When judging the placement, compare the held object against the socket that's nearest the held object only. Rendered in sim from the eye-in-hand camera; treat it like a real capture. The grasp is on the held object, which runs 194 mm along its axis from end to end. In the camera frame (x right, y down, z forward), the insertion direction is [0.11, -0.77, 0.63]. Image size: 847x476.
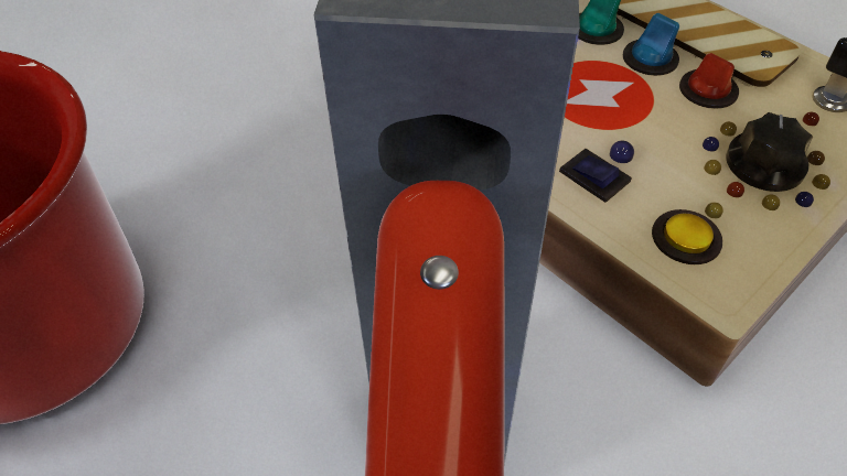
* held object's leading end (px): (442, 186)
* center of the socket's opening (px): (443, 156)
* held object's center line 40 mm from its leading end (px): (434, 463)
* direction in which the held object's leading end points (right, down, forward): [0.04, -0.87, 0.49]
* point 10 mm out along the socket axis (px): (437, 204)
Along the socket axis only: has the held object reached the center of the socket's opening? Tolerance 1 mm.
no
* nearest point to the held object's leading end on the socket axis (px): (439, 188)
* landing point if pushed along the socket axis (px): (446, 154)
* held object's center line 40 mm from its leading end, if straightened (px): (409, 442)
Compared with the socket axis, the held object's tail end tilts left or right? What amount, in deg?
right, 5°
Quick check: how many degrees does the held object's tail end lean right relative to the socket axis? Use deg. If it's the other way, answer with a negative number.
5
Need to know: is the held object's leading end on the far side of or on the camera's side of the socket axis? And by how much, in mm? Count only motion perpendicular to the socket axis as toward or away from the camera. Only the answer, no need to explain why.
camera's side, 0.5 mm
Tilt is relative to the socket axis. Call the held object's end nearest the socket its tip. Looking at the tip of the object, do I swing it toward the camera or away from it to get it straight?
Away
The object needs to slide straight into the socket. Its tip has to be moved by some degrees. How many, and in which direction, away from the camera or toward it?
9 degrees, away from the camera.
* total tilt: 11°
